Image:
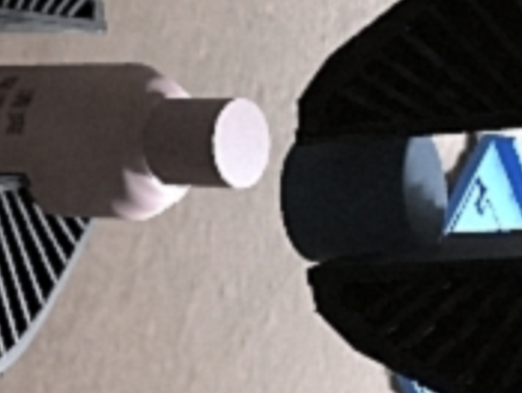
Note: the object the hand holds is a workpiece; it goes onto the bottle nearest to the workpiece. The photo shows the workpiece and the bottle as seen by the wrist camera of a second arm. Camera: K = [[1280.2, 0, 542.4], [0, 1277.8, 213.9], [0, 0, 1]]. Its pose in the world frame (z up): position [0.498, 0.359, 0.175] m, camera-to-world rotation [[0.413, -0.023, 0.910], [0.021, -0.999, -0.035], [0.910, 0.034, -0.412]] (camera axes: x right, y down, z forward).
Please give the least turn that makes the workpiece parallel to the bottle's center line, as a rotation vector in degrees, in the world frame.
[5, -8, 0]

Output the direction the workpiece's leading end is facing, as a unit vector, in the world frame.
[-0.14, -0.08, -0.99]

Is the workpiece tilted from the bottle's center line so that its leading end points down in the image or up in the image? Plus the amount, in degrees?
down, 4.9 degrees

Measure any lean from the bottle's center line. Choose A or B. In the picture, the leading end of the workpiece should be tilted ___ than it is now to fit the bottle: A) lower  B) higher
B

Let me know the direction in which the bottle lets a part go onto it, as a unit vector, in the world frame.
[0.00, 0.00, -1.00]

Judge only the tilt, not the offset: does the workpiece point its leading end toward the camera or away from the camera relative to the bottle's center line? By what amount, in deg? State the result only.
toward, 8.1 degrees

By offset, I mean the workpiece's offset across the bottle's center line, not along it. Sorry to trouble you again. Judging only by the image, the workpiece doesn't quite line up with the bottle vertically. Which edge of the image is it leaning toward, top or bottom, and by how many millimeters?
Bottom, 6.7 mm

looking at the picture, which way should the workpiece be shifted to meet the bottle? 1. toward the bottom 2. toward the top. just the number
2

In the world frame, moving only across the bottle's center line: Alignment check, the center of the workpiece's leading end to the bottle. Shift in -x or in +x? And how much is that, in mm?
+x, 6.4 mm

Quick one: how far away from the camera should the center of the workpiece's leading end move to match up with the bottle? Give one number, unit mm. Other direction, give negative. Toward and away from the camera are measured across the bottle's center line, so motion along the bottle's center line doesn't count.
6.3

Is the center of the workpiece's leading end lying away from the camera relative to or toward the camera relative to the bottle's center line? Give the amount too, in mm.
toward, 6.3 mm

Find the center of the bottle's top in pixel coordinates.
(242, 143)

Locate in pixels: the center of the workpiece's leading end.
(307, 199)

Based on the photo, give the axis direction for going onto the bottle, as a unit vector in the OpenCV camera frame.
[-0.91, -0.03, 0.41]

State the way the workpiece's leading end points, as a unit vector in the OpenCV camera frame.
[-0.96, 0.05, 0.28]

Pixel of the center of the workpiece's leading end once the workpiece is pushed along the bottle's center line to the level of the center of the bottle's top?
(209, 195)
